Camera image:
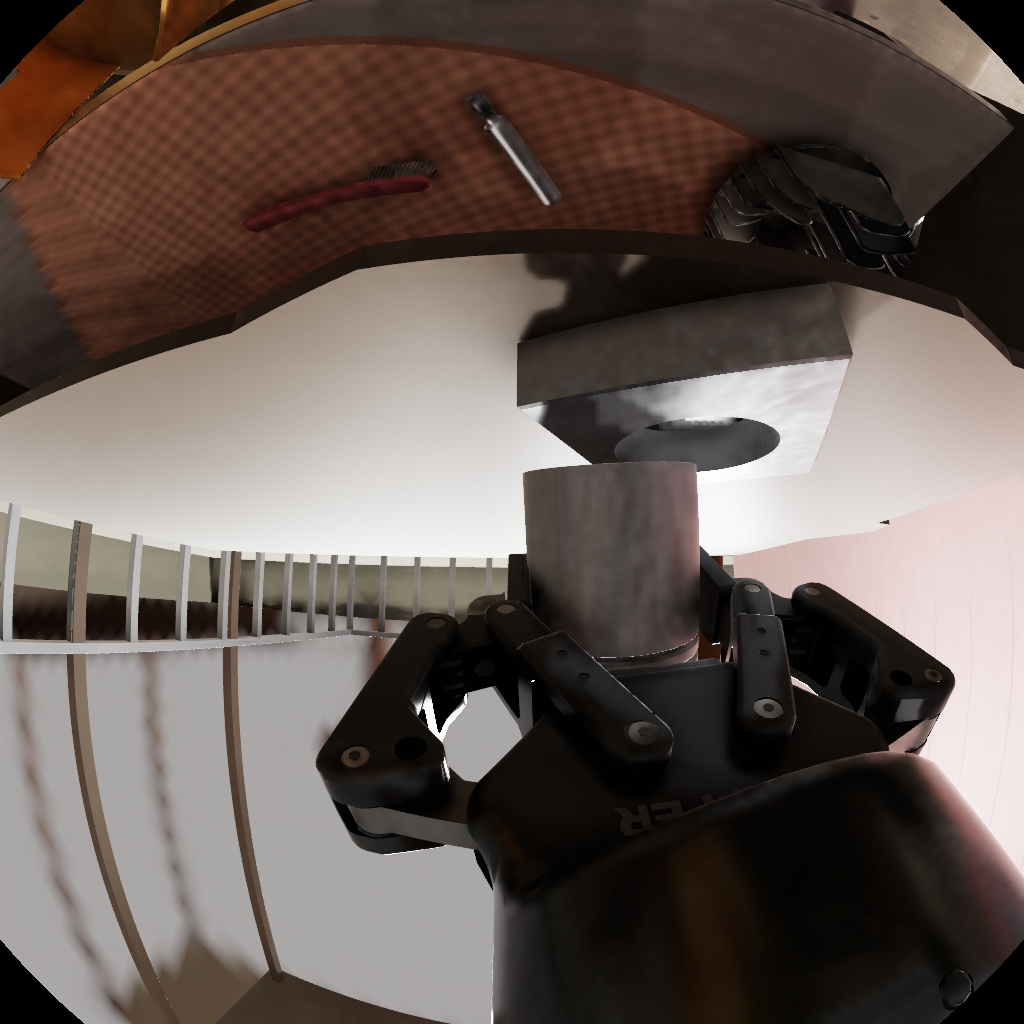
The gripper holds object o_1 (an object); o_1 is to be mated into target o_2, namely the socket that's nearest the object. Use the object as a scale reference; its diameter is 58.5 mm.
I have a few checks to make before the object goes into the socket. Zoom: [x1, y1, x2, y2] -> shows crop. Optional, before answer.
[350, 190, 910, 750]
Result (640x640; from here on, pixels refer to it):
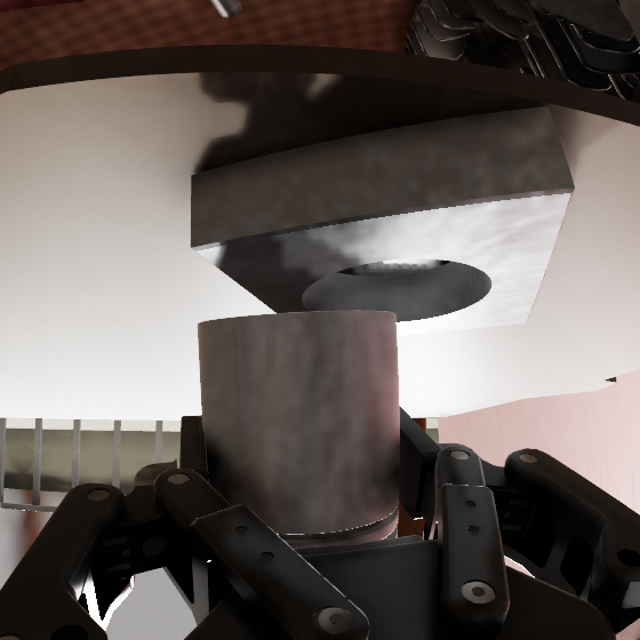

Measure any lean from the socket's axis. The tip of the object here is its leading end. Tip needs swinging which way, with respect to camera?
Away from the camera.

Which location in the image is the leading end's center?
(296, 318)

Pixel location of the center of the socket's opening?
(397, 296)

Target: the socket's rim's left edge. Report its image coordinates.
(302, 302)

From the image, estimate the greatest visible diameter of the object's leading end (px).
198 px

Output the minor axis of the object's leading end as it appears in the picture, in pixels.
11 px

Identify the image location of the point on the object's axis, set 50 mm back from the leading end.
(302, 485)

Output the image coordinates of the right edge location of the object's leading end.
(395, 313)

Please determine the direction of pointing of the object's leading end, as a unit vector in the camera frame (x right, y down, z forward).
[-0.05, -1.00, -0.03]

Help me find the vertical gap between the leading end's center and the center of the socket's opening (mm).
7.7 mm

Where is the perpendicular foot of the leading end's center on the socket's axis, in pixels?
(399, 320)

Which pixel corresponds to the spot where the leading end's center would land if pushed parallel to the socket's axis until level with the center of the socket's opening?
(295, 293)
